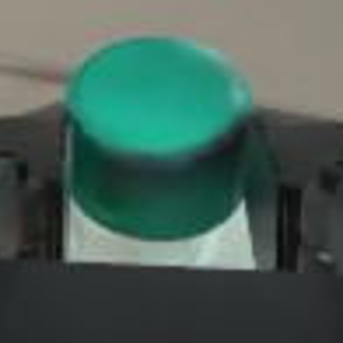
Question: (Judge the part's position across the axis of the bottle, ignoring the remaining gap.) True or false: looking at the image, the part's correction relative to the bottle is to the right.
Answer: False

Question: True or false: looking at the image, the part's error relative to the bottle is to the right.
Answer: True

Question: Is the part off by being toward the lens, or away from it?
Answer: Toward the lens, 2.4 mm.

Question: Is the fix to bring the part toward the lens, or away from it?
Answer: Away from the lens, 2.4 mm.

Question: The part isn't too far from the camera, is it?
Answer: No, it isn't.

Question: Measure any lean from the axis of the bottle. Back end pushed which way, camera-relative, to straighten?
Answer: Toward the camera.

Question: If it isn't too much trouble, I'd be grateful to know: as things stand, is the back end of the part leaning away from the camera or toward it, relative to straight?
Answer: Away
